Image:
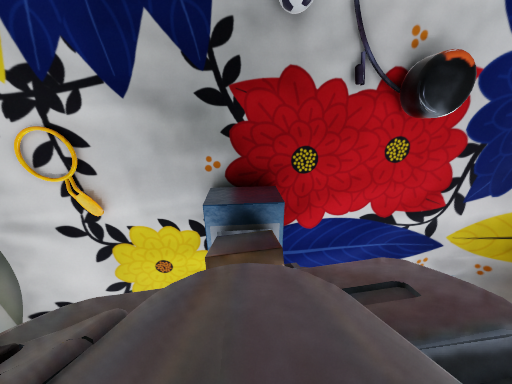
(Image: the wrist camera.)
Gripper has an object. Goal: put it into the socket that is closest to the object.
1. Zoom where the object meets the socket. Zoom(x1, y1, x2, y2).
zoom(200, 210, 300, 310)
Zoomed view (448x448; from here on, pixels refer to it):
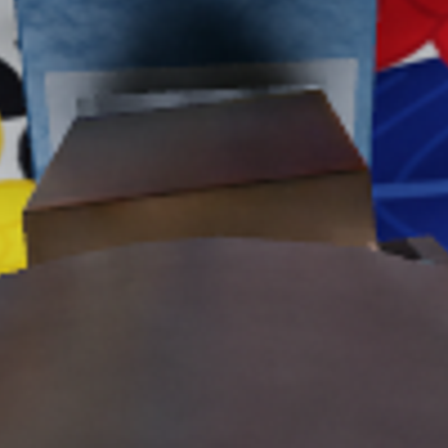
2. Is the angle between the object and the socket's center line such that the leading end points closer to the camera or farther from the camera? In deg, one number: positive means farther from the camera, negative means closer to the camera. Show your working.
If it were straight, the object would be seen about 40° from end-on
It's seen about 22° from end-on
Its rear end leans 40 - 22 = 18° closer to the camera, so its leading end points farther from the camera
Answer: 18
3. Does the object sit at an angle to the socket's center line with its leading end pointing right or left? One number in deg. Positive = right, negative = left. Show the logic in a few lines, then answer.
Leading end at (212, 225)
10 mm back along its center line: (213, 243)
If it were straight, that would be at (214, 255)
The difference has a component of 0.6 px left
At about 4.46 px/mm, that's 0.6 / 4.46 = 0.1 mm
Its rear end leans asin(0.1 / 10) = 1° that way, so its leading end points right
Answer: 1
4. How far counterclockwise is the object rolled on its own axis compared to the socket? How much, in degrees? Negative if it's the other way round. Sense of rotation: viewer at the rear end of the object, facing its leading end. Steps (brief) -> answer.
Across its leading end, its midline runs from (88, 241) to (335, 209)
Matched to the socket, that would run from (87, 231) to (335, 219)
So it's rolled about 5° counterclockwise
Answer: 5
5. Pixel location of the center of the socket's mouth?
(206, 195)
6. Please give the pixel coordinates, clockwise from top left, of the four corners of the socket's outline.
(75, 97), (328, 84), (323, 282), (93, 298)
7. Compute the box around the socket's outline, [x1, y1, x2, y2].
[75, 84, 328, 298]
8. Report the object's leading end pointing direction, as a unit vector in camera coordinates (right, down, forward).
[-0.05, -0.03, 1.00]
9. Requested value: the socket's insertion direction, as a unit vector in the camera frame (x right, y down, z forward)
[-0.08, -0.34, 0.94]
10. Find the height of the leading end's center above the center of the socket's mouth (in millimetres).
10.6 mm
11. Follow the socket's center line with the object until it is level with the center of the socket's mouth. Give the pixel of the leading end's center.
(210, 196)
